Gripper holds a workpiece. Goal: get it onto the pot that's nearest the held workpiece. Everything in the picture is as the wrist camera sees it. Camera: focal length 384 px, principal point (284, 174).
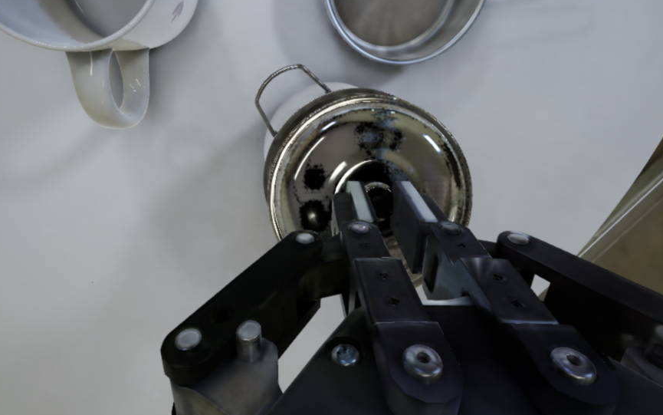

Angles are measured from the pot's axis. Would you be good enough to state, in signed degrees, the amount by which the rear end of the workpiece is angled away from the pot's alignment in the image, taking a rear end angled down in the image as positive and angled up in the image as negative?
-16°
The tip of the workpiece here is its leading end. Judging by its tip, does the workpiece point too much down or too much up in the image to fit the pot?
down
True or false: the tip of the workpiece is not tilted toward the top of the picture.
True
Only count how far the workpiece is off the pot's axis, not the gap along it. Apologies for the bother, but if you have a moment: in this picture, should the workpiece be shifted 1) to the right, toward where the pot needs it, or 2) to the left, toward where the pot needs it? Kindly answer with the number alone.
2
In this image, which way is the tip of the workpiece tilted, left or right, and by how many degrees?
Right, 6 degrees
